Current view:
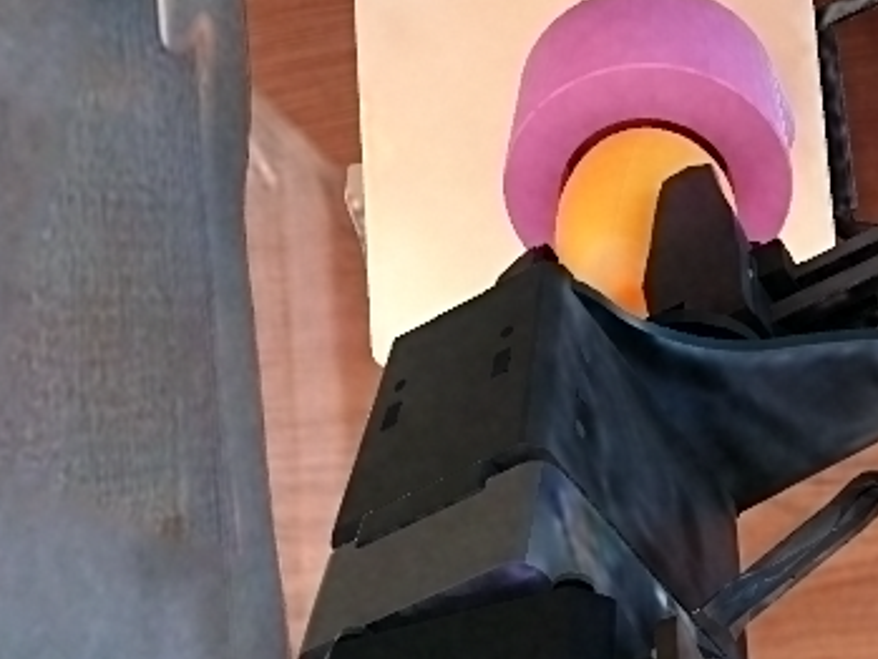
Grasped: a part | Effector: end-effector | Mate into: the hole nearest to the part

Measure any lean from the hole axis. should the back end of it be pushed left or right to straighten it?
right

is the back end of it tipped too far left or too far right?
left

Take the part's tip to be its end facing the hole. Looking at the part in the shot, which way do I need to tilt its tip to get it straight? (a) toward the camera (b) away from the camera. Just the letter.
a

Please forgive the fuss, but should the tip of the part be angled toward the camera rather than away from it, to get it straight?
Yes
